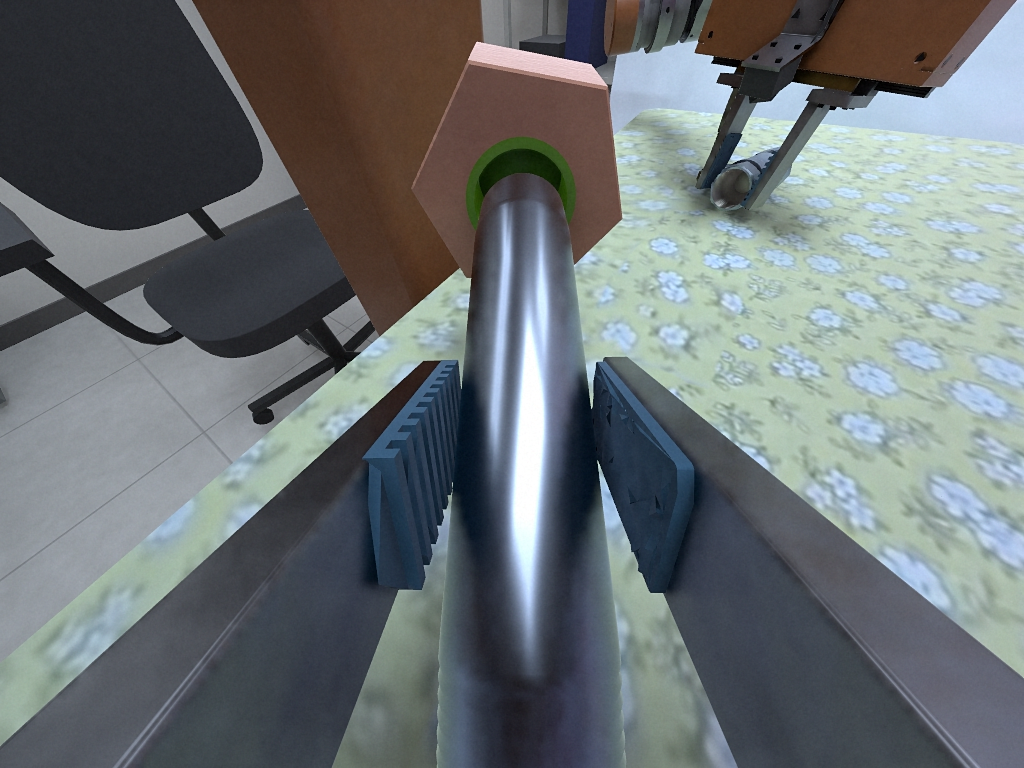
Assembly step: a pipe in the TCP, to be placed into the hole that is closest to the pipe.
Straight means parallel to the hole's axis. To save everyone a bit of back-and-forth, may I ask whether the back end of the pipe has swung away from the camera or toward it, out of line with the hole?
Away

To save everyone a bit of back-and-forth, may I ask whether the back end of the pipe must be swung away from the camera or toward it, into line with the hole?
Toward

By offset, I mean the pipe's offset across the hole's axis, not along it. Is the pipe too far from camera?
No
